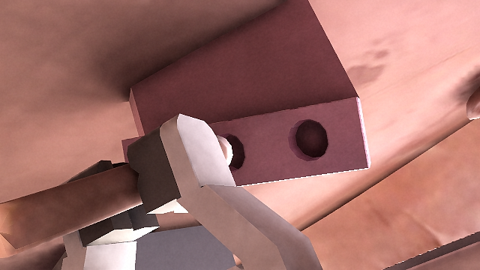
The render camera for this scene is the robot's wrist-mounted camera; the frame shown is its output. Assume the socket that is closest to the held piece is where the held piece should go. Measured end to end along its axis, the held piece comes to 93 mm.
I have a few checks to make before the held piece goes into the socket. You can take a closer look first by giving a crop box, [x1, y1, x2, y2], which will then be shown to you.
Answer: [170, 100, 270, 200]
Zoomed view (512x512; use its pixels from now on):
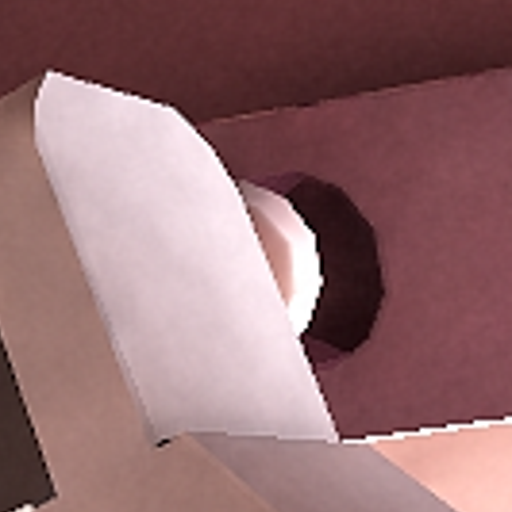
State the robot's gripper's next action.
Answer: Swing the held piece's rear end 3° towards the camera, pivoting on its leading end. Shift the held piece 0.9 mm down in the image. Then slide it straight in.
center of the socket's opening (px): [290, 273]
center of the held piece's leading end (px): [237, 272]
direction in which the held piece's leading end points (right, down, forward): [0.34, -0.04, 0.94]
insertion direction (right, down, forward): [0.29, -0.04, 0.96]
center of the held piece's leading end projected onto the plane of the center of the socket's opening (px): [291, 260]
